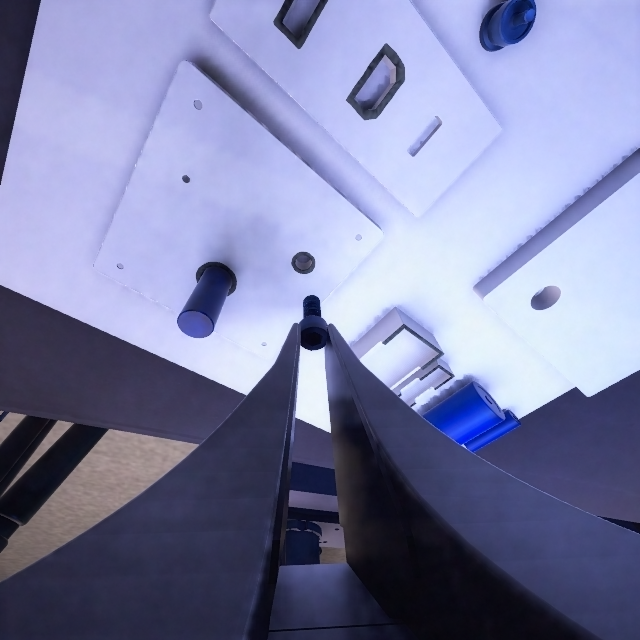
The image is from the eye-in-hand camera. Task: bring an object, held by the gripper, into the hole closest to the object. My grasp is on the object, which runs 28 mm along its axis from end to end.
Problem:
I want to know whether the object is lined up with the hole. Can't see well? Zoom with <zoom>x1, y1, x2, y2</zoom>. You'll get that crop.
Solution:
<zoom>250, 240, 370, 360</zoom>
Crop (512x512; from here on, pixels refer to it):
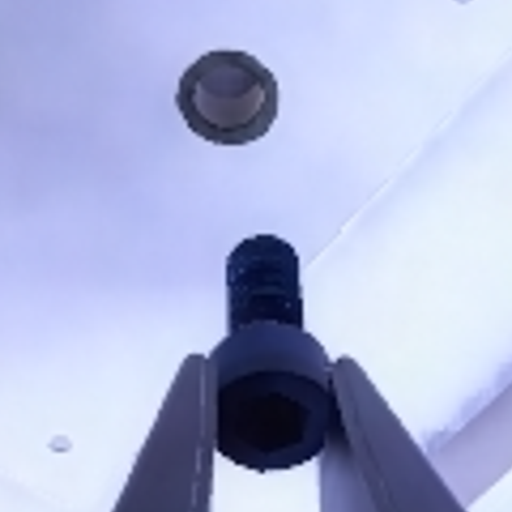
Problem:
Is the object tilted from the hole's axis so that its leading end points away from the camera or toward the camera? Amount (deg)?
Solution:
Toward, 1°
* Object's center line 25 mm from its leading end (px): (270, 403)
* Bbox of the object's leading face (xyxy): [226, 231, 299, 292]
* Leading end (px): (262, 262)
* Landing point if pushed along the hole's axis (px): (255, 138)
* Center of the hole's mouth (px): (228, 99)
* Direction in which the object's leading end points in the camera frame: [-0.05, -0.59, 0.81]
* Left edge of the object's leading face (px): (226, 264)
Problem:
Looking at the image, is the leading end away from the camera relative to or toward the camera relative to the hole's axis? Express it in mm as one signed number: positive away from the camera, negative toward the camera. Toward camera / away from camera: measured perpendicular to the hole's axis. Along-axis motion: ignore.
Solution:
+5.7
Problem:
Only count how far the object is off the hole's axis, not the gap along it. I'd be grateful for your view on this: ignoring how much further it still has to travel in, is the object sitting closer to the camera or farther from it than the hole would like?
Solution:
farther
